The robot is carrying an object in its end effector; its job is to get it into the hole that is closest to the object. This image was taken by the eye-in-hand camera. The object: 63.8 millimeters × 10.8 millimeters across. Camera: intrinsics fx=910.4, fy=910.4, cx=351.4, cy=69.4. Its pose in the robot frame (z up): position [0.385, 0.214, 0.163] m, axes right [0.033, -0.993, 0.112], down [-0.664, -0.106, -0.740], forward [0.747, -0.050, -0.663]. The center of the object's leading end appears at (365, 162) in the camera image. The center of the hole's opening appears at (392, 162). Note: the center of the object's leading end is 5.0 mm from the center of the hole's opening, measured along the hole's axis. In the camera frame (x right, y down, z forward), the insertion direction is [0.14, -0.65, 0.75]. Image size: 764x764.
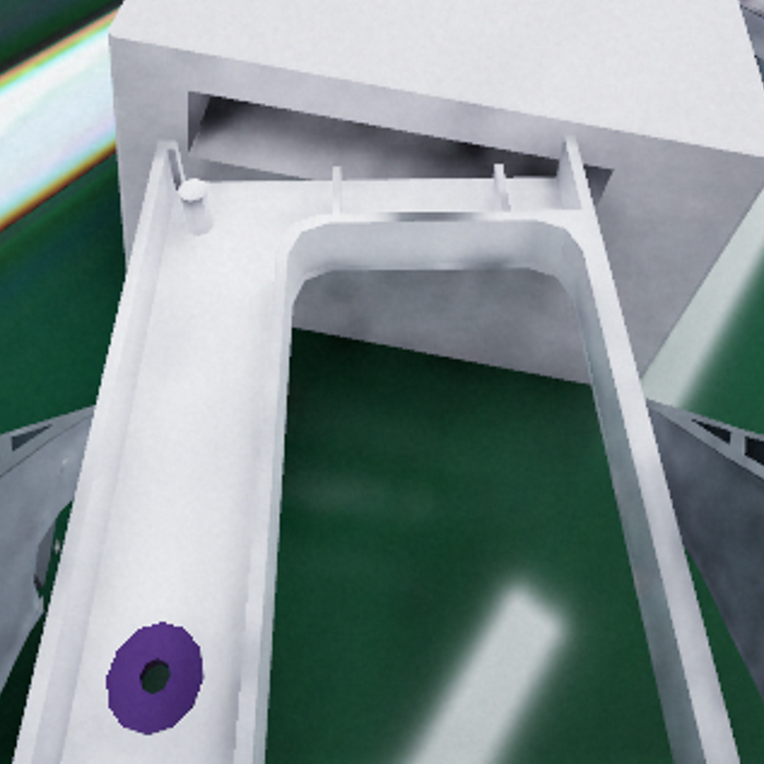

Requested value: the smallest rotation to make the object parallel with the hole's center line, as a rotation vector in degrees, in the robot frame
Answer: [0, -2, -8]
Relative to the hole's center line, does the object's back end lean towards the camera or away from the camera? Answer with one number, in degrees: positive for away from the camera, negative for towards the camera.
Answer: -1
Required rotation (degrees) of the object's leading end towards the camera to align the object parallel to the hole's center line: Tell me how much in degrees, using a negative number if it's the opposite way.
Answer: 1
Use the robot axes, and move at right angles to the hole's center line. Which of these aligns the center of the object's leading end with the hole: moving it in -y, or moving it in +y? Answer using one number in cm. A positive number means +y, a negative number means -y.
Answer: -0.42
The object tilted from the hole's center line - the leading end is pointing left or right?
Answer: Left
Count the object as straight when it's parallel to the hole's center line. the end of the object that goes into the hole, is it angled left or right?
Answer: left
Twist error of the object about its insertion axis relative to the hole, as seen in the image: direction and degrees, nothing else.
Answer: counterclockwise 8°
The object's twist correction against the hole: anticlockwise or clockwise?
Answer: The twist correction is clockwise.
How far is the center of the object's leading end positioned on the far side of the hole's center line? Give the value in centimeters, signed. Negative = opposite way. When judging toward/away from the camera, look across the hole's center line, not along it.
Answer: -0.44
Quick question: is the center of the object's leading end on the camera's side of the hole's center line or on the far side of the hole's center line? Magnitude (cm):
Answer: 0.44 cm to the camera's side
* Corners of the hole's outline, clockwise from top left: (187, 90), (613, 169), (585, 231), (187, 156)
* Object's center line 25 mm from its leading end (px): (367, 295)
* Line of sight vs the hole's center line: 47°
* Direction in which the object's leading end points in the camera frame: [0.00, -0.65, 0.76]
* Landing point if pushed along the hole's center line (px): (369, 140)
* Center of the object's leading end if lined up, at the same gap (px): (388, 185)
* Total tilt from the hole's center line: 8°
